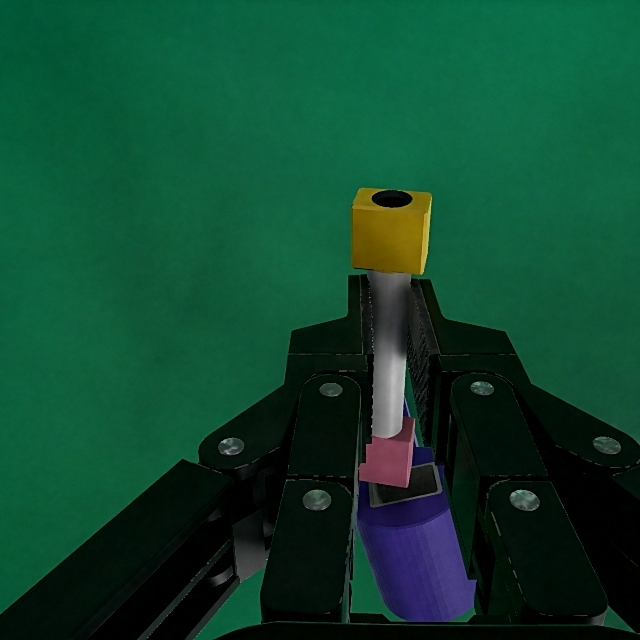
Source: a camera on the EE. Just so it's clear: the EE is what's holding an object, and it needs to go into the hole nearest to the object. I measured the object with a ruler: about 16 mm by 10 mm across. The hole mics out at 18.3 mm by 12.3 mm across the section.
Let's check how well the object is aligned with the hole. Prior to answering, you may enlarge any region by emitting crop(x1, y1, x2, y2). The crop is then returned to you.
crop(240, 280, 560, 600)
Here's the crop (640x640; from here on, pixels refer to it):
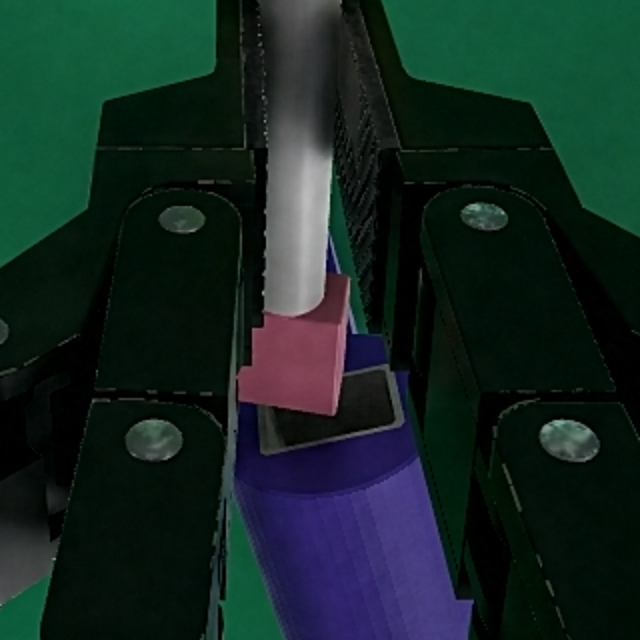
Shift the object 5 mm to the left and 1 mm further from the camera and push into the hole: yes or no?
No. That move goes the wrong way. Tilt the object's back end 14 degrees to the left and 11 degrees further from the camera, pivoting on its leading end. Turn it 14 degrees anticlockwise, as seen from its back end. Move the object 5 mm to the right and 1 mm further from the camera. Then slide it straight in.
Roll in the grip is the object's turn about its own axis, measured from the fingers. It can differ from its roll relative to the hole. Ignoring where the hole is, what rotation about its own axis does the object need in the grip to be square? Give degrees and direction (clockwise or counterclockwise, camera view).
12° counterclockwise
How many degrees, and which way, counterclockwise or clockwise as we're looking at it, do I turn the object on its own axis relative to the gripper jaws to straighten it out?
12 degrees counterclockwise
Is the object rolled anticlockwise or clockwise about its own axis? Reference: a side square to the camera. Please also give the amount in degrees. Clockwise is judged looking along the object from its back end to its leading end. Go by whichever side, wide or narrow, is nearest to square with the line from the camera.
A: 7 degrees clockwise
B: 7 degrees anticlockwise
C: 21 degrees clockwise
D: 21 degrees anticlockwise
A
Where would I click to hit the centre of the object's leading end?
[282, 383]
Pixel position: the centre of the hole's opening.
[328, 408]
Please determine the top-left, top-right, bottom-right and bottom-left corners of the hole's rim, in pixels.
[264, 394], [384, 367], [396, 423], [268, 450]
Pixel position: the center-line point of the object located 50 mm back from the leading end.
[294, 93]
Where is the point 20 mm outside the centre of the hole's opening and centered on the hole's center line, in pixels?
[294, 297]
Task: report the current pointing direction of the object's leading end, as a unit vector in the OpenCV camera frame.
[0.02, 0.82, 0.57]
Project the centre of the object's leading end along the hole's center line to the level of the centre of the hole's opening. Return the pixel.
[295, 424]
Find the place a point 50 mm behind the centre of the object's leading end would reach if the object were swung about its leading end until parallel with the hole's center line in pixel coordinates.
[186, 76]
